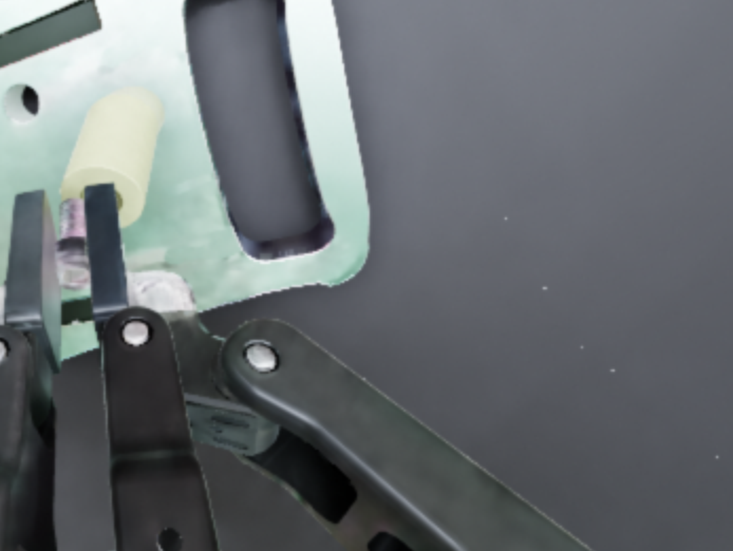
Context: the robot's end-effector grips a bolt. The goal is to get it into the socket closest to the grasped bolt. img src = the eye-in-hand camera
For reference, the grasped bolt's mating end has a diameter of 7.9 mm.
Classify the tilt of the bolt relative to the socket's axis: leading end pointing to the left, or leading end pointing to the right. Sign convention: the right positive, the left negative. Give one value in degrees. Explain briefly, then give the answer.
Leading end at x=73, y=208
20 mm back along its center line: x=75, y=264
If it were straight, that would be at x=55, y=264
The difference has a component of 19.5 px to the right
At about 4.09 px/mm, that's 19.5 / 4.09 = 4.8 mm
Its tail end leans asin(4.8 / 20) = 14° that way, so its leading end points to the left
Answer: -14

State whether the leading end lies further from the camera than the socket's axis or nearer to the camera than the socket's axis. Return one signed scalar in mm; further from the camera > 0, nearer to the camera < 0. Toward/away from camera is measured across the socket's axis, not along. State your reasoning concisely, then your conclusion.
Leading end at x=73, y=208, socket at x=101, y=200
Gap along the axis ≈ 2.1 mm
Pushed straight in, it lands at x=75, y=203
Its miss has a component of 10.4 px further from the camera
Scale that way ≈ 2.6 px/mm
Offset = 10.4 / 2.6 = 4.0 mm
Answer: 4.0

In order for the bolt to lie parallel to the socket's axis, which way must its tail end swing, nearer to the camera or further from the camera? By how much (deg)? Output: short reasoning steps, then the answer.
If it were straight, the bolt would be seen about 46° from end-on
It's seen about 43° from end-on
Its tail end leans 46 - 43 = 3° nearer to the camera, so its leading end points further from the camera
Answer: Further, 3°

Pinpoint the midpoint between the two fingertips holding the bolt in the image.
x=69, y=215

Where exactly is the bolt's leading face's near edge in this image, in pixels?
x=76, y=197

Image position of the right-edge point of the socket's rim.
x=122, y=206
